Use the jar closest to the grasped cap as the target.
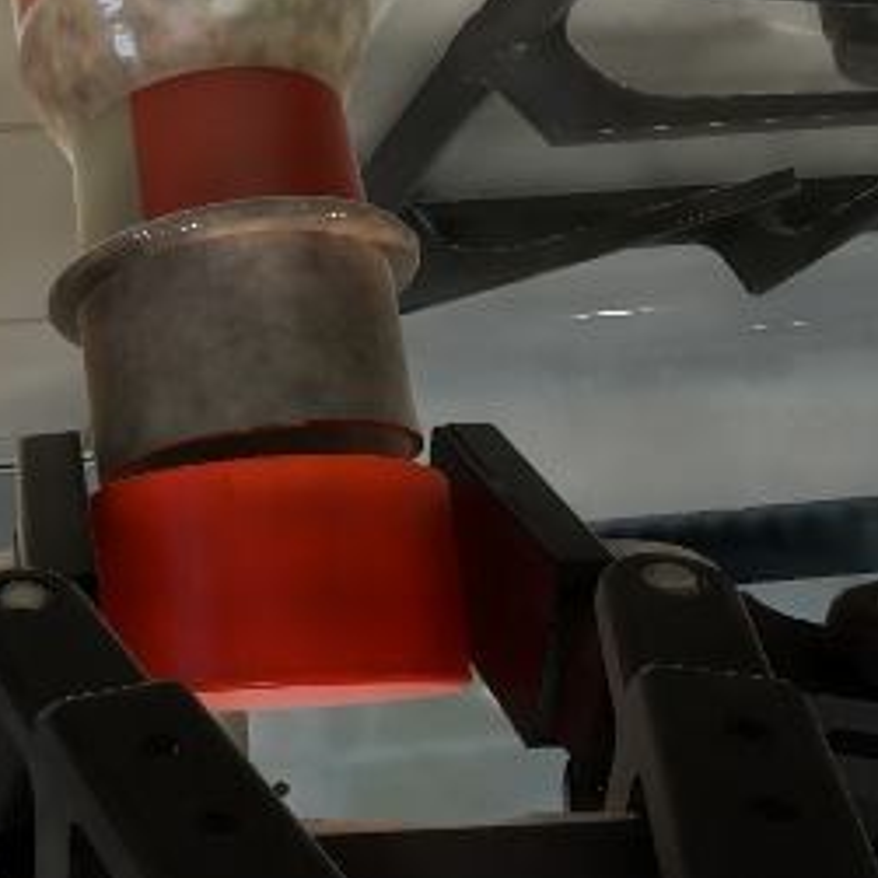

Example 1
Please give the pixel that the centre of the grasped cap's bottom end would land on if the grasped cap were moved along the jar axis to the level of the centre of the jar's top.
x=255, y=477
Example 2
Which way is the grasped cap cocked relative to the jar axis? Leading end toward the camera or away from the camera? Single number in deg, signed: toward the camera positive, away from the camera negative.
2
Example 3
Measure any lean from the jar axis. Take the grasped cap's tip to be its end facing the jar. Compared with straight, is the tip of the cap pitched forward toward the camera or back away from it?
The tip is pitched forward toward the camera.
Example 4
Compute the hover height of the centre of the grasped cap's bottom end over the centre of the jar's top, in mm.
2.4
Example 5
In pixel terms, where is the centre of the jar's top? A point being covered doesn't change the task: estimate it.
x=259, y=471
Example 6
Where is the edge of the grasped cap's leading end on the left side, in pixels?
x=80, y=511
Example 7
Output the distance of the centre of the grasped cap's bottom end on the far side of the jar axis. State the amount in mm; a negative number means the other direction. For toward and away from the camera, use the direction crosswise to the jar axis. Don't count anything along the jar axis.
2.3
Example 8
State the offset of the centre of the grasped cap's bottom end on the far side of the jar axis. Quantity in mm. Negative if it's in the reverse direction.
2.3
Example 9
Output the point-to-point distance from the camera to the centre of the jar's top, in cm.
16.7 cm
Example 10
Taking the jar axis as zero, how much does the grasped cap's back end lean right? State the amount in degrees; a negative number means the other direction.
-4
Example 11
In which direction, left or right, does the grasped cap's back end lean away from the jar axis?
left
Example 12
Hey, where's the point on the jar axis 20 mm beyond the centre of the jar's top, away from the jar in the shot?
x=287, y=642
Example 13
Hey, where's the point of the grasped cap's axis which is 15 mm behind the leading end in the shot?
x=270, y=624
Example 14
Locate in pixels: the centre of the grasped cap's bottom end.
x=258, y=496
